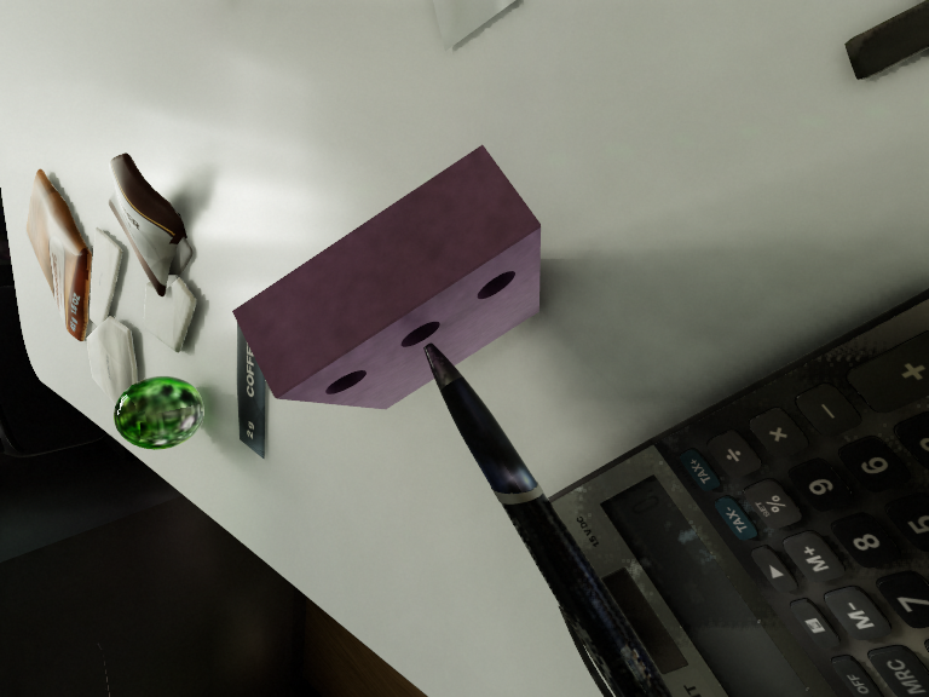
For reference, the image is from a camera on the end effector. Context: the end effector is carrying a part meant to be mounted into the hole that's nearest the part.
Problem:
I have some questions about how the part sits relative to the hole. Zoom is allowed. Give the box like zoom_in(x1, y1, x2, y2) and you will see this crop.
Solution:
zoom_in(380, 270, 520, 410)
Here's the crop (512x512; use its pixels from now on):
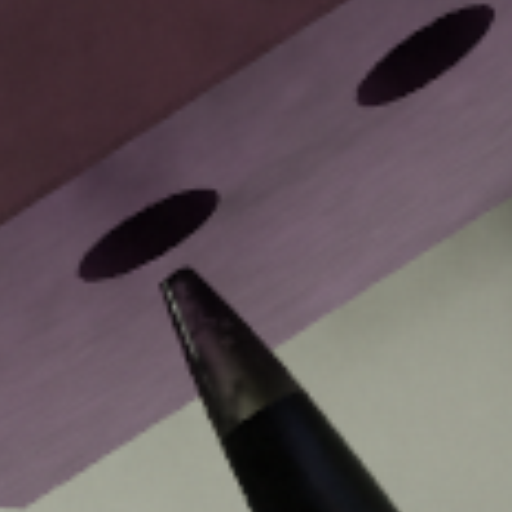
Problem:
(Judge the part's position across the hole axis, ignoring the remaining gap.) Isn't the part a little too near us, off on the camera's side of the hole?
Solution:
No
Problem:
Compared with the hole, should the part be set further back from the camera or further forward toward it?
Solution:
Further forward
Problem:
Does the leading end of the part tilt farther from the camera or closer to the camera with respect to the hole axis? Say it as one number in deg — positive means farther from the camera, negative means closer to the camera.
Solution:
1
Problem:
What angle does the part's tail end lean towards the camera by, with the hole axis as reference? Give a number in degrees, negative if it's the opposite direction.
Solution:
1
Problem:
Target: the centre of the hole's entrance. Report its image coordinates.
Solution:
(149, 235)
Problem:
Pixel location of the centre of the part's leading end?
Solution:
(176, 277)
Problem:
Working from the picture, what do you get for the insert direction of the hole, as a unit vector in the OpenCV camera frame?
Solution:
[-0.52, -0.83, 0.23]
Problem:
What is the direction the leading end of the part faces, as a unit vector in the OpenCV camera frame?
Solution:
[-0.52, -0.82, 0.25]
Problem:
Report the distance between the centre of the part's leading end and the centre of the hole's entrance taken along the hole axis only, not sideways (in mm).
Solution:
3 mm
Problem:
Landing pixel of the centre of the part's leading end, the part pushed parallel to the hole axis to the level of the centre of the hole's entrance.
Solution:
(159, 249)
